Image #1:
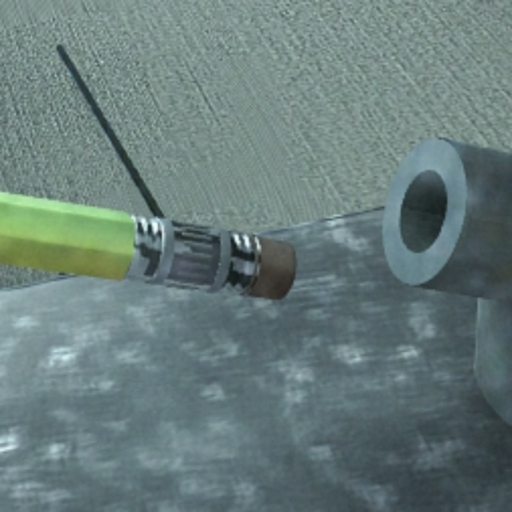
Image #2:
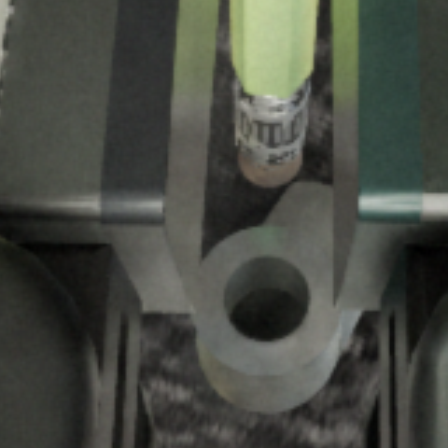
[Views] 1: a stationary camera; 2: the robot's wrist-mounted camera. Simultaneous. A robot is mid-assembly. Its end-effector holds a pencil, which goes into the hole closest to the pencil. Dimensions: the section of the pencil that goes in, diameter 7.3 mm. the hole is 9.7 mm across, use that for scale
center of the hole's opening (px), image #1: (422, 211)
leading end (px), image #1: (284, 270)
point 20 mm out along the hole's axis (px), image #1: (269, 181)
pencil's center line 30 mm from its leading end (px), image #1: (29, 232)
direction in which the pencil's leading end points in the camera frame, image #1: [0.93, 0.13, 0.35]
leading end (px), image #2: (270, 159)
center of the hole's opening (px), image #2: (266, 297)
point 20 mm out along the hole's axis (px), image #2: (263, 227)
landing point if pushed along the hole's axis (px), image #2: (271, 218)
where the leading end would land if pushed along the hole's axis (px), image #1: (402, 290)

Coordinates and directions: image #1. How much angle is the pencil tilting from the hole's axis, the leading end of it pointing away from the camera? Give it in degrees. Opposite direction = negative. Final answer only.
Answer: -1.3

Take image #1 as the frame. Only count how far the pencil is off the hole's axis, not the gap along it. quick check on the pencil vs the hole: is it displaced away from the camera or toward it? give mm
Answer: away from the camera, 1.1 mm

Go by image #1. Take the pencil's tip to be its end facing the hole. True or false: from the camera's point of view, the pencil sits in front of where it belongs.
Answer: False

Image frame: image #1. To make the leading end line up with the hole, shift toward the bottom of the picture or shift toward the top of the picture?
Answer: up
